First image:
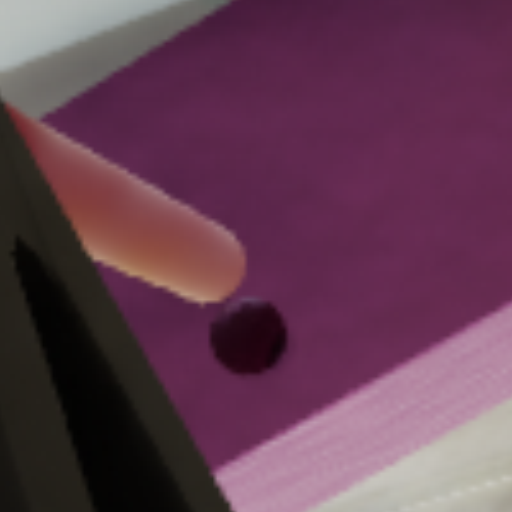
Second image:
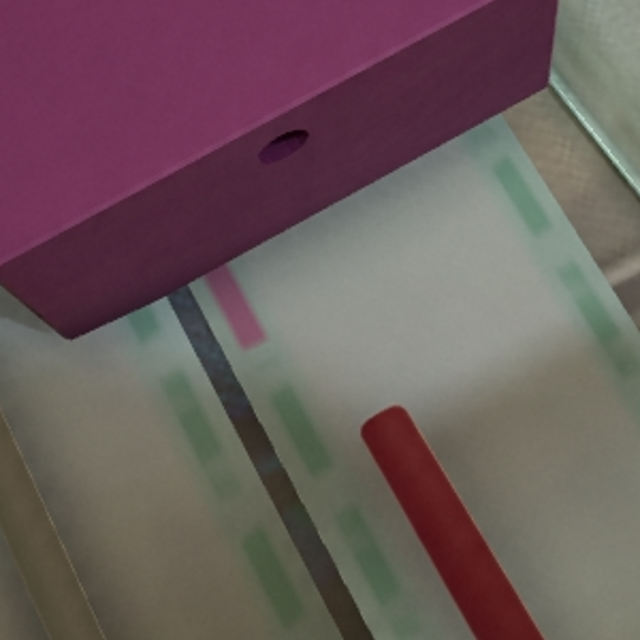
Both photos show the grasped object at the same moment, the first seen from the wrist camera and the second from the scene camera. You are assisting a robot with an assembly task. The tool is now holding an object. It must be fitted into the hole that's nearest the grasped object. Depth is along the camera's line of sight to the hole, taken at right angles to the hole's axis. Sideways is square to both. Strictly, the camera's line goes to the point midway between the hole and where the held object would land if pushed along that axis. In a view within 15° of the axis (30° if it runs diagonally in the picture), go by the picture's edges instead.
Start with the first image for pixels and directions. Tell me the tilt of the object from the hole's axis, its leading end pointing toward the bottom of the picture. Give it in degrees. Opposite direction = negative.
0

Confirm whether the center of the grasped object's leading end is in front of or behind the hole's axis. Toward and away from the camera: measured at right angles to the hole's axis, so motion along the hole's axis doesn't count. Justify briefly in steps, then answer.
The first image: leading end at (211, 266), hole at (248, 336)
The second image: leading end at (379, 416), hole at (283, 146)
Let g be the gap along the axis, d the offset away from the first image's camera, and s the offset downward in the first image
s ≈ -3.6 mm
In the first image it looks 4.3 mm out along the axis: 0.27 g + 0.96 d + 0.03 s = 4.3
In the second image it looks 28.8 mm out along the axis: 0.93 g + 0.32 d - 0.19 s = 28.8
Solving: g = 31.7 mm, d = -4.3 mm
=> in front

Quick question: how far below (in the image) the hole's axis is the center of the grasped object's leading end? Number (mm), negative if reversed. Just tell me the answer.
-3.6

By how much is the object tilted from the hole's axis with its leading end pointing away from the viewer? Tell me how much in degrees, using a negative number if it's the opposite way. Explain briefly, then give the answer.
If it were straight, the object would be seen about 17° from end-on
It's seen about 18° from end-on
Its tail end leans 18 - 17 = 1° away from the viewer, so its leading end points toward the viewer
=> -1
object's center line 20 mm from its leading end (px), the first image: (123, 224)
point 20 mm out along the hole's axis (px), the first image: (181, 306)
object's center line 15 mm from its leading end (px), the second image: (455, 545)
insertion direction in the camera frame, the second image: [-0.49, -0.82, 0.30]
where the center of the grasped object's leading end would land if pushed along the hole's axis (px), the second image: (238, 165)
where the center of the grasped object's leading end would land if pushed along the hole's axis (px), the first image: (313, 319)

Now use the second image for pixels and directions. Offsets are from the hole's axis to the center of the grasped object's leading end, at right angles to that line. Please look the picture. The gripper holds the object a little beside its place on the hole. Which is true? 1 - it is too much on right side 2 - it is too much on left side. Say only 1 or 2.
2
